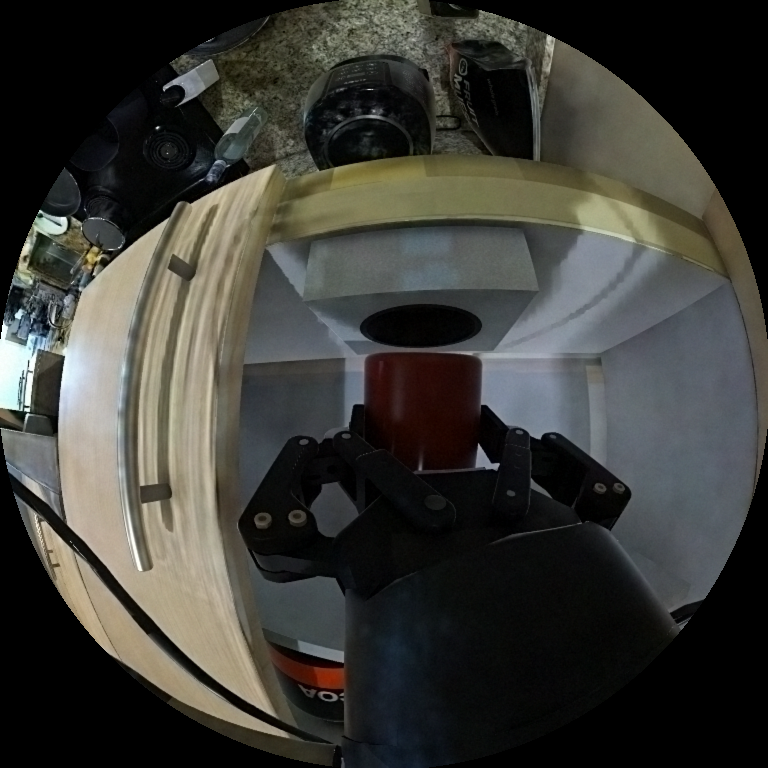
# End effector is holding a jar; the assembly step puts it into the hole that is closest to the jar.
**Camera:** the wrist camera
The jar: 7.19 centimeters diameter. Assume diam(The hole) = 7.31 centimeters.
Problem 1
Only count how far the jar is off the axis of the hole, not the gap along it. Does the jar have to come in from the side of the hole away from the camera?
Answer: No
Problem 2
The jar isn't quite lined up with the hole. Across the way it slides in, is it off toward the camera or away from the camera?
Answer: toward
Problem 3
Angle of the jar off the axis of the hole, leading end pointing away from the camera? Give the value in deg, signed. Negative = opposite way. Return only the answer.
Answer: -12.4
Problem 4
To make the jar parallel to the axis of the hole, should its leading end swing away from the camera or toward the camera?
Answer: Away
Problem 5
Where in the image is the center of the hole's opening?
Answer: (421, 330)
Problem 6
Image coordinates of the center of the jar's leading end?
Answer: (423, 355)
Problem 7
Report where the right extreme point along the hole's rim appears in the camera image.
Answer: (474, 329)
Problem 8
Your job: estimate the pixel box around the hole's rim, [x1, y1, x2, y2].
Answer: [366, 307, 475, 346]
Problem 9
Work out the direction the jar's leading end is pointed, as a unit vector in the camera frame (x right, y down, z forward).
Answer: [0.02, -1.00, -0.06]
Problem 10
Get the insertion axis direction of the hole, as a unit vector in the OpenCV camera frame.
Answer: [0.00, -0.99, 0.16]
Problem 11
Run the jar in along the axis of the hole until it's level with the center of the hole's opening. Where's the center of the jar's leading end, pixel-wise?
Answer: (422, 324)
